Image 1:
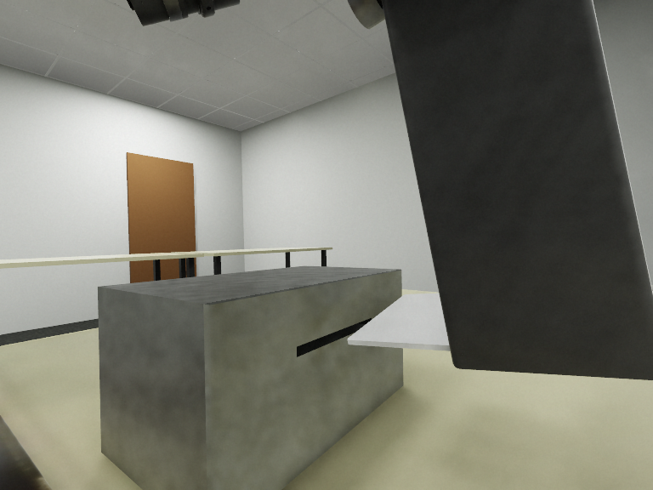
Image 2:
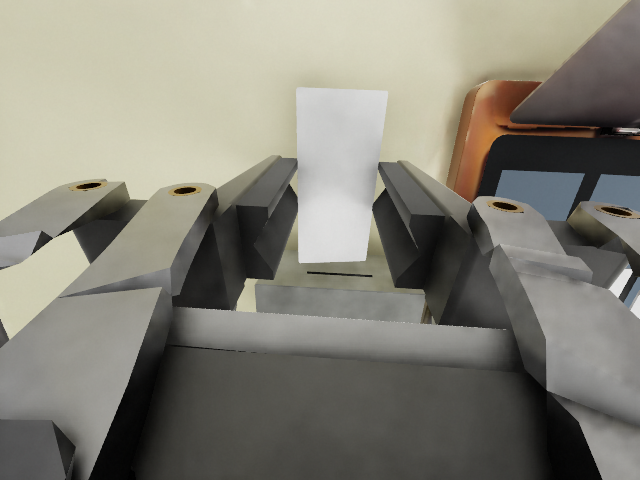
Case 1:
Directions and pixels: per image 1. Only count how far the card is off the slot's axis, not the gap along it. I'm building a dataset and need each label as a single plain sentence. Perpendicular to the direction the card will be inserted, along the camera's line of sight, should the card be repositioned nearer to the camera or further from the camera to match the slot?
It should be repositioned nearer to the camera.
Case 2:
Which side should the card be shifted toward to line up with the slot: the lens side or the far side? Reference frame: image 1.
the lens side
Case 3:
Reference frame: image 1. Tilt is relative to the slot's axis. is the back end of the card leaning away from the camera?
no
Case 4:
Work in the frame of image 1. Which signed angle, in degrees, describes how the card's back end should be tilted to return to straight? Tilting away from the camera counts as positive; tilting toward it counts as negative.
+2°
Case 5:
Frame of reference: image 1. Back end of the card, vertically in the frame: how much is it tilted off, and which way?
6°, up
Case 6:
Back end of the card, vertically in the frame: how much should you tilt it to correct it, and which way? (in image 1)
6°, down
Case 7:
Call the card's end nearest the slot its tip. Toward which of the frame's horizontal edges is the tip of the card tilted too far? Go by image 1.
Toward the bottom edge
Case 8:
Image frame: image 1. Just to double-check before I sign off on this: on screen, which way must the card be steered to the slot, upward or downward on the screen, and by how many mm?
Downward, 7 mm
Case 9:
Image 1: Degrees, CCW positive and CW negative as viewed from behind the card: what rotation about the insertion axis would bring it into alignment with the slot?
-10°
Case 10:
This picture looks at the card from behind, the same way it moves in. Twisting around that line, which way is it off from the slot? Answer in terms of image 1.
Counterclockwise.
